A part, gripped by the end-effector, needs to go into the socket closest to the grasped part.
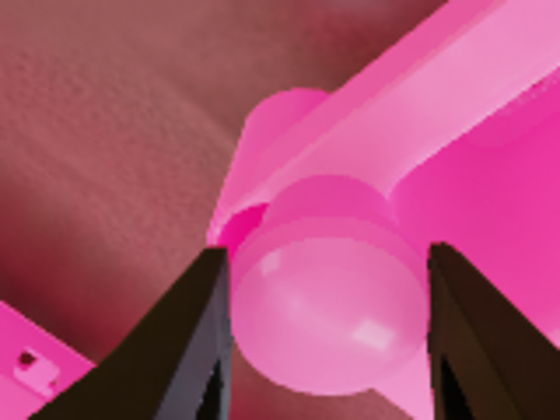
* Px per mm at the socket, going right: 5.8
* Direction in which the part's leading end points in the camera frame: [0.01, -0.39, 0.92]
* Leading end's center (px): [329, 234]
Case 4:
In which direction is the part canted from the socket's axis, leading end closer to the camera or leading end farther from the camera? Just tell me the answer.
Farther
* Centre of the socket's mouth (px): [284, 255]
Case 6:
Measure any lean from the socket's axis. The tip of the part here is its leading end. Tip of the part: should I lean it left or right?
Right.
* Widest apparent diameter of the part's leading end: 139 px
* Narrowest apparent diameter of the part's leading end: 116 px
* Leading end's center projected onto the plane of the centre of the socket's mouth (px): [333, 210]
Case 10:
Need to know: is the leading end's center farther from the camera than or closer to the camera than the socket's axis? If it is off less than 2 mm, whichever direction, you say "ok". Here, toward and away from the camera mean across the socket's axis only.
Closer
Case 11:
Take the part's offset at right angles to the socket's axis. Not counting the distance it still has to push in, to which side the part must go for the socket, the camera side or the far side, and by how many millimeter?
To the far side, 12 mm.
